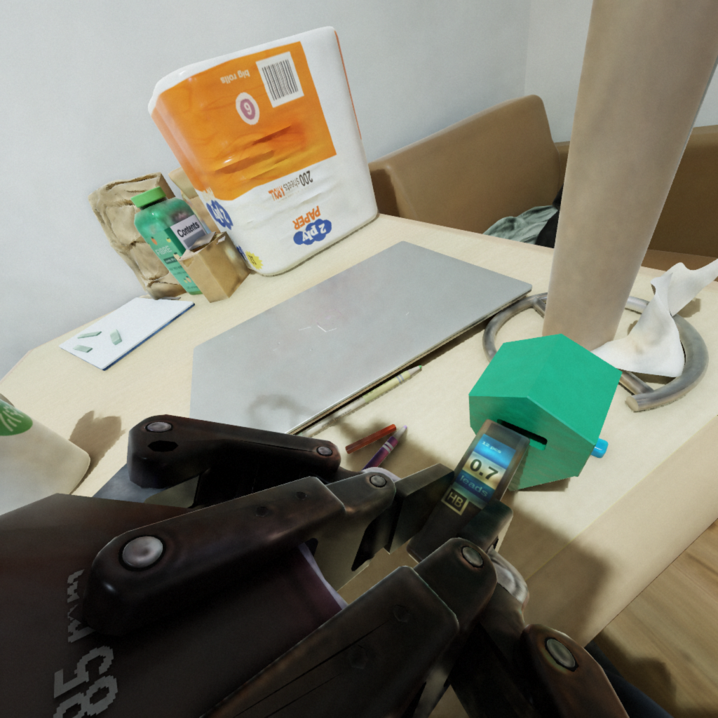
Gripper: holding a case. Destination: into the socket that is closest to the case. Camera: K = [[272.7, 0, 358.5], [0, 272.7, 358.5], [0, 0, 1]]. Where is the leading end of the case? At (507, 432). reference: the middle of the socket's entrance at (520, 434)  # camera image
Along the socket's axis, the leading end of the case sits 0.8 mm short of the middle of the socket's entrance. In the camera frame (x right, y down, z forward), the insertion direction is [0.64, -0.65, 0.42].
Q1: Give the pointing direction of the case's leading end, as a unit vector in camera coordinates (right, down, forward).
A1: [0.65, -0.65, 0.40]
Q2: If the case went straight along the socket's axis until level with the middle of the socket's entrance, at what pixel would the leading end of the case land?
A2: (507, 430)
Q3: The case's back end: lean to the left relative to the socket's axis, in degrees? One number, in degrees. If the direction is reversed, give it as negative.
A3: +1
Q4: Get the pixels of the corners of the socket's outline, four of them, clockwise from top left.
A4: (497, 417), (548, 439), (544, 451), (496, 430)
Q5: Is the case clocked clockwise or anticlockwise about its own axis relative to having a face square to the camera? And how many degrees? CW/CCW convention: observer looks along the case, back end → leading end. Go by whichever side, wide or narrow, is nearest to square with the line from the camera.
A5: Anticlockwise, 6°
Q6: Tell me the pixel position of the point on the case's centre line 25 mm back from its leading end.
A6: (480, 477)
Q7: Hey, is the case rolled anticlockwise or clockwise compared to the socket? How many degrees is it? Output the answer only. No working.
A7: Clockwise, 4°
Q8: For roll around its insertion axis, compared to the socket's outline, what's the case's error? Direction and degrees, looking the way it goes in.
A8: Clockwise 4°
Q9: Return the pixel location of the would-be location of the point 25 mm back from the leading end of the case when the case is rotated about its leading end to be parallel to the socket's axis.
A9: (481, 477)
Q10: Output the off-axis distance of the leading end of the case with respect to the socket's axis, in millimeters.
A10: 5.2 mm
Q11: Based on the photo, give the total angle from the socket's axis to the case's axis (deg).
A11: 1°
